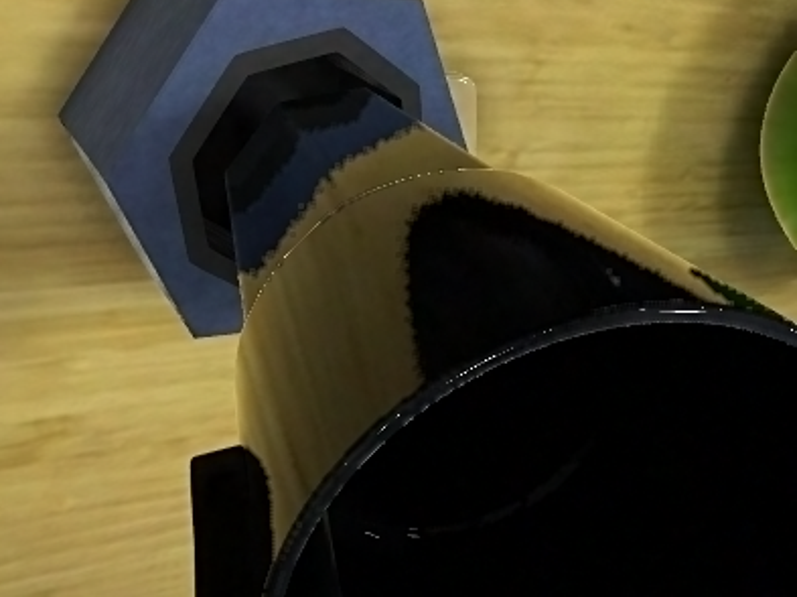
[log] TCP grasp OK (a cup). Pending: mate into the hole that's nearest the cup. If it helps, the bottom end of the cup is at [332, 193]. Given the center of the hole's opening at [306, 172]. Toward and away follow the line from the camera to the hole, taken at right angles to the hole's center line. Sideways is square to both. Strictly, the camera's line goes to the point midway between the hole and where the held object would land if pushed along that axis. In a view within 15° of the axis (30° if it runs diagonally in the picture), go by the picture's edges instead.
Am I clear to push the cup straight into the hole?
Not yet. Tilt the cup's rear end 8° up in the image and 12° farther from the camera, pivoting on its leading end. Then push it straight in.
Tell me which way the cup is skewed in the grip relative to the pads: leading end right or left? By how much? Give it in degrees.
Left, 5°
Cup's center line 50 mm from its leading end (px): [391, 285]
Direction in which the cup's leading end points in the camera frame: [-0.17, -0.37, 0.91]
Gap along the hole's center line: 14.2 mm
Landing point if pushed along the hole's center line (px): [306, 173]
